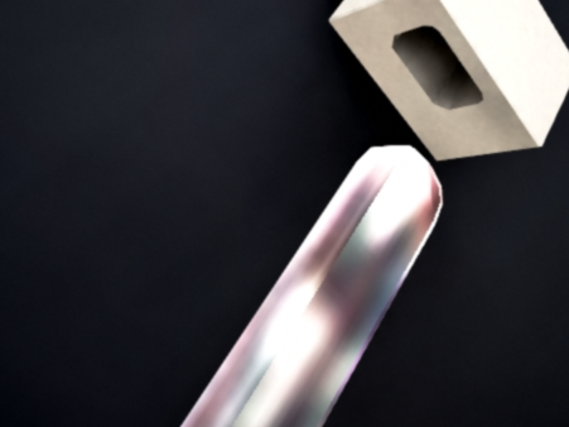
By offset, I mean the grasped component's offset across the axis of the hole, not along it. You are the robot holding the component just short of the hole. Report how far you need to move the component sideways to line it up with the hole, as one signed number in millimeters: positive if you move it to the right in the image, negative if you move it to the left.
-5.7 mm

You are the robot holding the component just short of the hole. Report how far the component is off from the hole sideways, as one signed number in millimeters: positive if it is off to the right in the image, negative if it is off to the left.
+5.7 mm

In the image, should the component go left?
Yes

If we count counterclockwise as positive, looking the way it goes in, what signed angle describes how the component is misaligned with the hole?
-3°
